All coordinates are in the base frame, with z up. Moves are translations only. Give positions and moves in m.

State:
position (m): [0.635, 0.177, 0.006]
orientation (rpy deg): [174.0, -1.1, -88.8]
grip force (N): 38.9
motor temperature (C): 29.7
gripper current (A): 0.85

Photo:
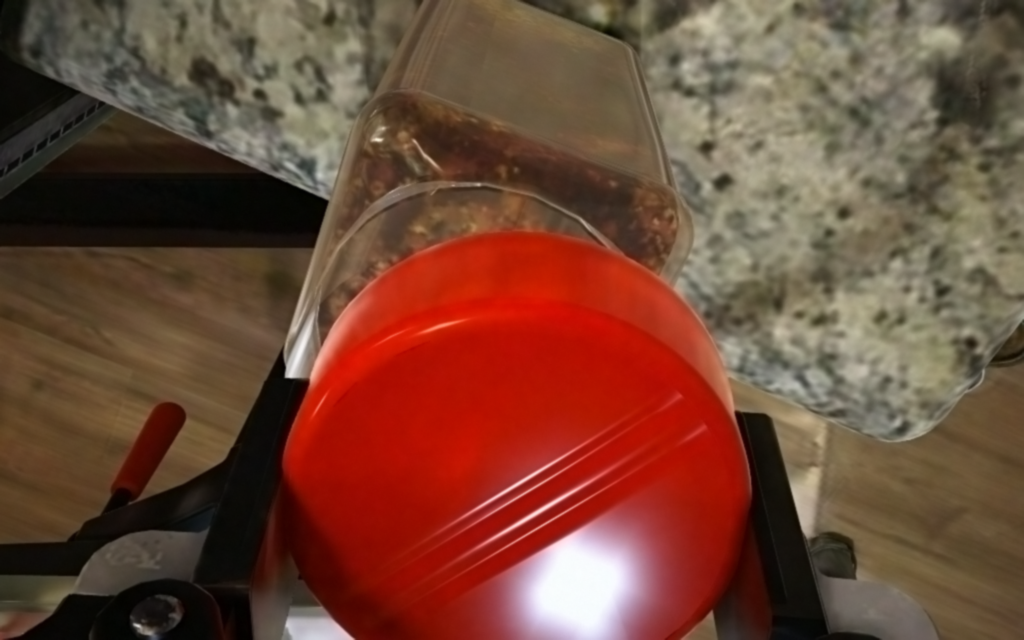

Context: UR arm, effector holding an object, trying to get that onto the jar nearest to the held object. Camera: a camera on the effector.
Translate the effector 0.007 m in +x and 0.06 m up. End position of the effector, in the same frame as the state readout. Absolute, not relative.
[0.642, 0.177, 0.066]

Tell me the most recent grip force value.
38.9 N

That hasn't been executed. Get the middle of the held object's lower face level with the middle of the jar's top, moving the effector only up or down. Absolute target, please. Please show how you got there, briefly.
Now at [0.635, 0.177, 0.006]
Move by [0.000, 0.000, -0.002]
x: 0.635 + 0.000 = 0.635
y: 0.177 + 0.000 = 0.177
z: 0.006 - 0.002 = 0.004
So: [0.635, 0.177, 0.004]
